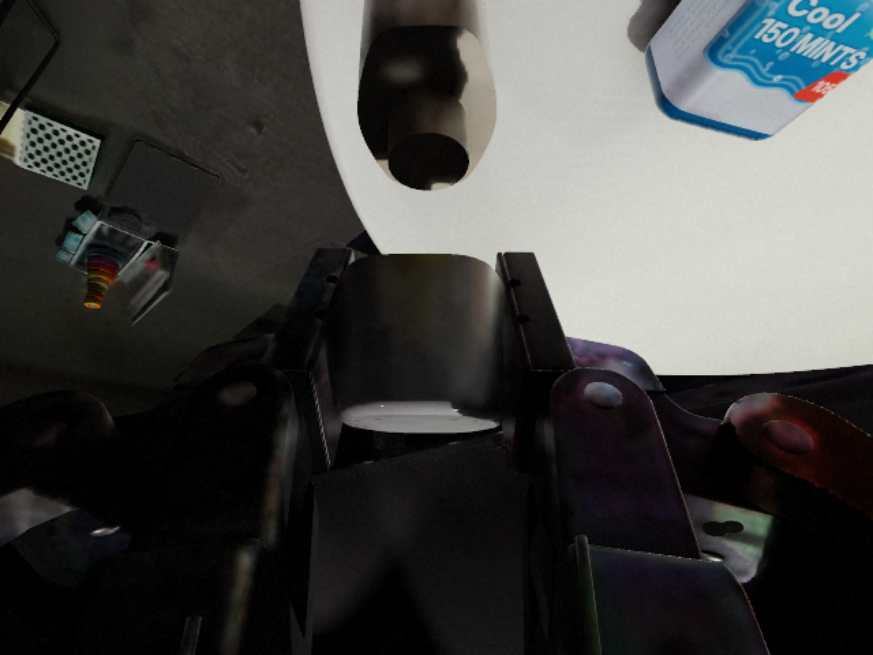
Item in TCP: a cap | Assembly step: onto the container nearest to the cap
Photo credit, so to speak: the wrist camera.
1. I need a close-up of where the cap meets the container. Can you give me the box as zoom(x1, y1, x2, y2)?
zoom(320, 130, 720, 530)
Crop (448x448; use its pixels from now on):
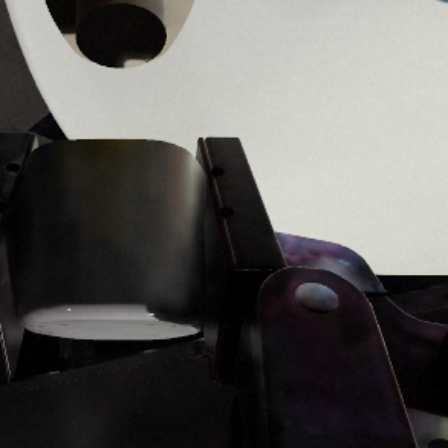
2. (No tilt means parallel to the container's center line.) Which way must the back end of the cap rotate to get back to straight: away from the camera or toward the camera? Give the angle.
Toward the camera, 7°
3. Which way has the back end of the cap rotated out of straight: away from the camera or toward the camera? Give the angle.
Away from the camera, 7°
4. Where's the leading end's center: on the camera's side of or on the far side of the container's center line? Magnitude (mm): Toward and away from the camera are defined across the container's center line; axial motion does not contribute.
0 mm
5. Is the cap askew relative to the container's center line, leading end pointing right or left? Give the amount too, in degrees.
Right, 1 degree
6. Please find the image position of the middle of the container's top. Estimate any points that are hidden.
[122, 38]
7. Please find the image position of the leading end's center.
[115, 194]
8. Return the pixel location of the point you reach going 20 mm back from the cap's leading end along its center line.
[114, 311]
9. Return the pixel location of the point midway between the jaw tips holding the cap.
[116, 184]
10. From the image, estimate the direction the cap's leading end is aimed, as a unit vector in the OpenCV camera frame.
[0.00, -0.96, 0.28]
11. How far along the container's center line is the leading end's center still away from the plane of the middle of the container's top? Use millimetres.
34 mm
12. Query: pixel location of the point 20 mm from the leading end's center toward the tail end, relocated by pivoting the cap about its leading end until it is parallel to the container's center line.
[117, 309]
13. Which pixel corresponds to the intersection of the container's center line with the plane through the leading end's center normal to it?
[125, 194]
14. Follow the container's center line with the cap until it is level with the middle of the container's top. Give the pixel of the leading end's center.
[113, 38]
